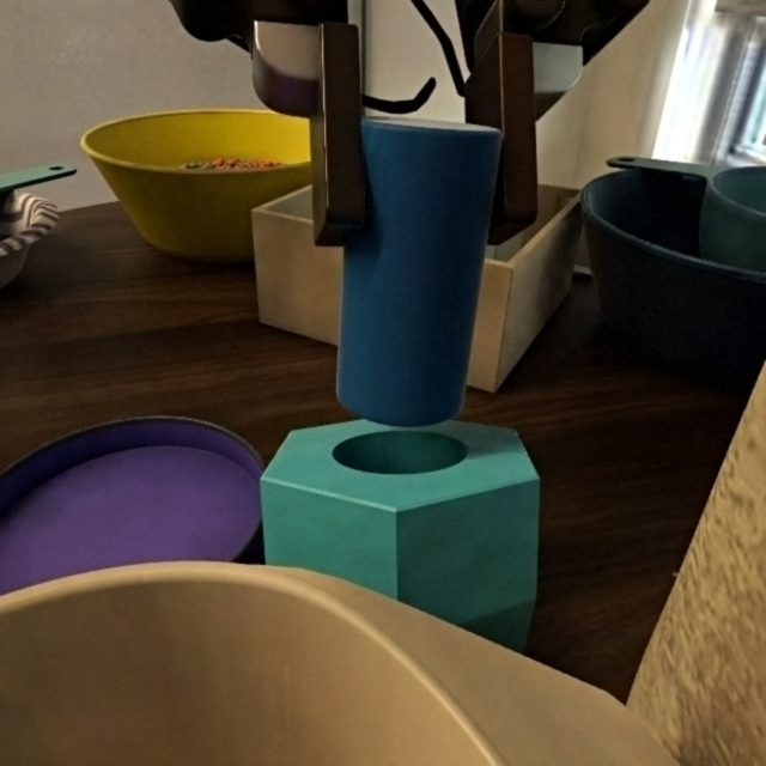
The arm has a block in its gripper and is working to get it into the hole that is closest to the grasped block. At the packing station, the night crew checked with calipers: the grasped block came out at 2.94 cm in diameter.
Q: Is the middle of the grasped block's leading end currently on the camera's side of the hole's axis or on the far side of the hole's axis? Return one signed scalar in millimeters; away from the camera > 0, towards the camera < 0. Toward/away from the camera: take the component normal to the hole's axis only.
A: -0.2
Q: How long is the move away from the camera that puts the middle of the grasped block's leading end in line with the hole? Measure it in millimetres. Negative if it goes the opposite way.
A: 0.2
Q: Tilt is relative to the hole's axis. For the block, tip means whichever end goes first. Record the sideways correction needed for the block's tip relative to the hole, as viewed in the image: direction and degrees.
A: Right, 6°
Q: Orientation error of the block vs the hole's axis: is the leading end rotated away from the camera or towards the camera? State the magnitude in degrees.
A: 12° away
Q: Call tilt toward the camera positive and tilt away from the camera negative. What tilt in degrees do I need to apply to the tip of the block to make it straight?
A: +12°
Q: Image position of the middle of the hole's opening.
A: (400, 450)
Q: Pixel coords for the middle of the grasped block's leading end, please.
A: (399, 397)
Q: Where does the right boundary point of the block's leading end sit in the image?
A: (462, 402)
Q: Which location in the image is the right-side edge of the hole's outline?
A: (468, 449)
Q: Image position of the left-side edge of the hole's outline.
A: (332, 451)
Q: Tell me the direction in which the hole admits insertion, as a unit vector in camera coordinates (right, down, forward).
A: [0.02, 0.98, 0.22]
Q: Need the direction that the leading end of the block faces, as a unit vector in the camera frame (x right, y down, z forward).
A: [-0.08, 0.90, 0.42]
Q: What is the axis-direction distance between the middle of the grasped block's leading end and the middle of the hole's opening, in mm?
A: 12.8
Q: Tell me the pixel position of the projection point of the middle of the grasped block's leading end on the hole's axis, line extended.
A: (399, 397)
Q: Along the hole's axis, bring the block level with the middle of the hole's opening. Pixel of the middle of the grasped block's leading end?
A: (400, 450)
